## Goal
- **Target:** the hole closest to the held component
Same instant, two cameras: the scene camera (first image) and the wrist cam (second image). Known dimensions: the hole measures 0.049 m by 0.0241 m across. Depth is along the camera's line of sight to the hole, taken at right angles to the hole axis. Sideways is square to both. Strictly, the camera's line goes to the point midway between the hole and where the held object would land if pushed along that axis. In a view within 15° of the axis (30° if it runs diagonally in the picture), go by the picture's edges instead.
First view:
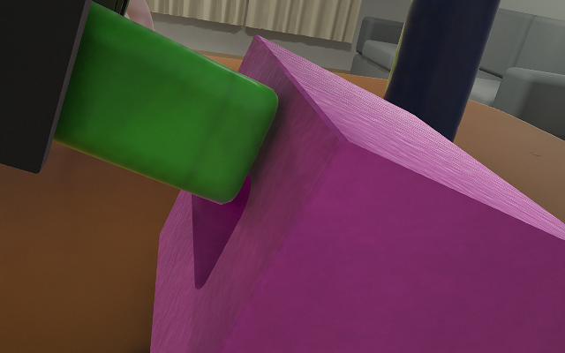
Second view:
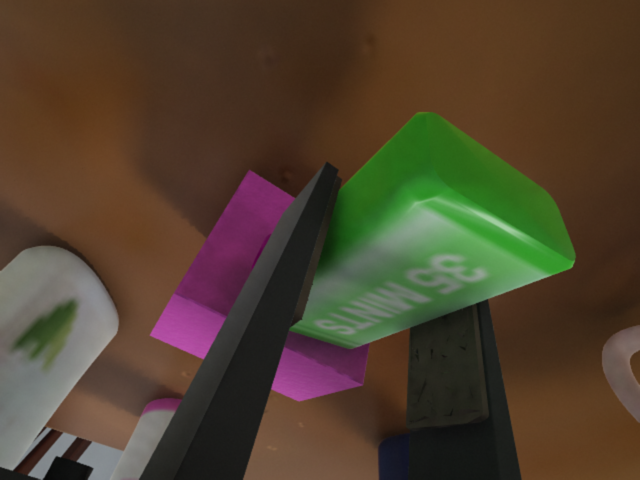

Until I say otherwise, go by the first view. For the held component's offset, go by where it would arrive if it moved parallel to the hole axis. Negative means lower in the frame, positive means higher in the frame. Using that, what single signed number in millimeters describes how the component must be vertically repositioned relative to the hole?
-12.9 mm
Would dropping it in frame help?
Yes
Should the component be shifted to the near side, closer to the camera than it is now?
No
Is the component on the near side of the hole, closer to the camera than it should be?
Yes
